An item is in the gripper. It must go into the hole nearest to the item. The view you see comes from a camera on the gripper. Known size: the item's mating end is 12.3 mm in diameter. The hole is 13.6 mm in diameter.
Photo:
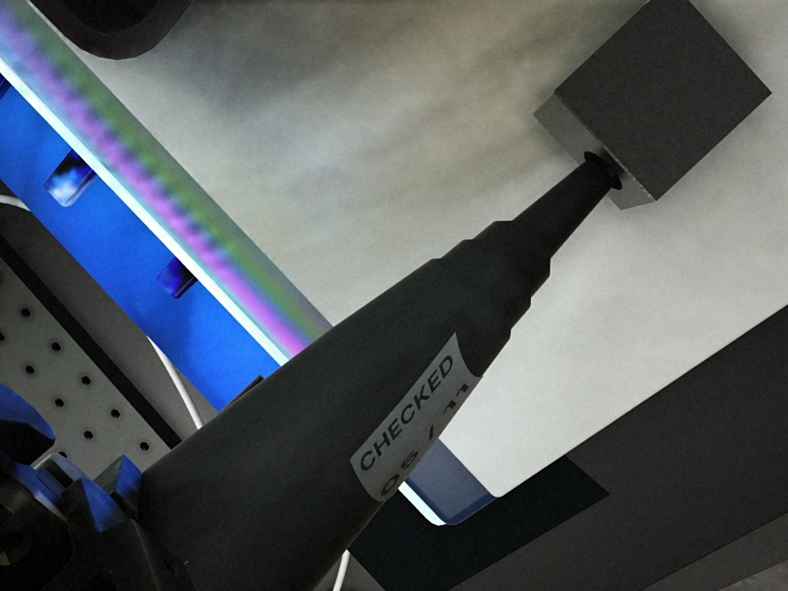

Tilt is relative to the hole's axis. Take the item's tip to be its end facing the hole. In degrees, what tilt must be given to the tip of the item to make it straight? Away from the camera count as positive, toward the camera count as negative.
-12°
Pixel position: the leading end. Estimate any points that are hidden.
[597, 175]
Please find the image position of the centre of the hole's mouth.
[602, 170]
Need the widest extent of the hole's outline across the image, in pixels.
52 px
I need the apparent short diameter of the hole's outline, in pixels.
16 px
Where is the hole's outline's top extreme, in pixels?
[584, 152]
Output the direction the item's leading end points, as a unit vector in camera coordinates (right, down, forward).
[0.72, -0.67, 0.19]
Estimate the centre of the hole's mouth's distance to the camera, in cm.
19.9 cm
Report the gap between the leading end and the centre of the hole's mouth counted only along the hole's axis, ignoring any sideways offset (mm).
1.4 mm
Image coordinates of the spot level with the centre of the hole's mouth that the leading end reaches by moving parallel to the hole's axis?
[600, 171]
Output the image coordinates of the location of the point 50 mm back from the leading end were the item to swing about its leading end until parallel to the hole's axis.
[457, 305]
